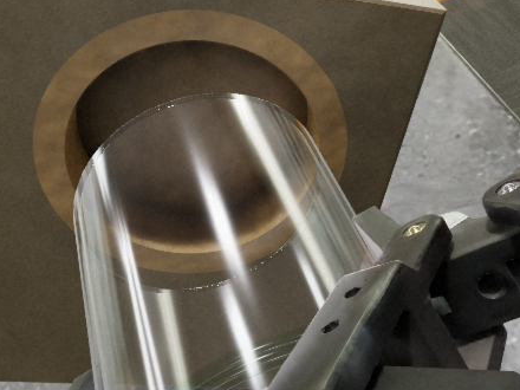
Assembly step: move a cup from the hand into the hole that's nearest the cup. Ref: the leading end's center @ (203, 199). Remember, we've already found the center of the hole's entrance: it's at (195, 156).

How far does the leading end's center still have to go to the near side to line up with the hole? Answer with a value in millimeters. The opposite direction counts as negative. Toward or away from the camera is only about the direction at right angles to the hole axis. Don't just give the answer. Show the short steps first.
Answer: Leading end at (203, 199), hole at (195, 156)
Gap along the axis ≈ 8.9 mm
Pushed straight in, it lands at (203, 183)
Its miss has a component of 26.9 px to the far side
Scale that way ≈ 2.48 px/mm
Offset = 26.9 / 2.48 = 10.8 mm
=> 10.8
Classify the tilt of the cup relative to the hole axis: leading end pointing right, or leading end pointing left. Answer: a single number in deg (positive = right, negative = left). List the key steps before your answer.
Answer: Leading end at (203, 199)
50 mm back along its center line: (244, 318)
If it were straight, that would be at (206, 317)
The difference has a component of 38.1 px right
At about 3.86 px/mm, that's 38.1 / 3.86 = 9.9 mm
Its tail end leans asin(9.9 / 50) = 11° that way, so its leading end points left
=> -11
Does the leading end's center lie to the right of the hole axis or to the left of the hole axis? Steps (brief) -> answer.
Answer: Leading end at (203, 199), hole at (195, 156)
Gap along the axis ≈ 8.9 mm
Pushed straight in, it lands at (203, 183)
Its miss has a component of 7.2 px right
Scale that way ≈ 3.02 px/mm
Offset = 7.2 / 3.02 = 2.4 mm
=> Right
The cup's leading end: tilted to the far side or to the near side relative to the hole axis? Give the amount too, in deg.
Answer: Near side, 3°
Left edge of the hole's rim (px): (65, 160)
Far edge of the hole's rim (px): (197, 253)
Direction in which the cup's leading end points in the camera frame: [-0.31, -0.51, 0.80]
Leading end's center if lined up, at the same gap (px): (195, 172)
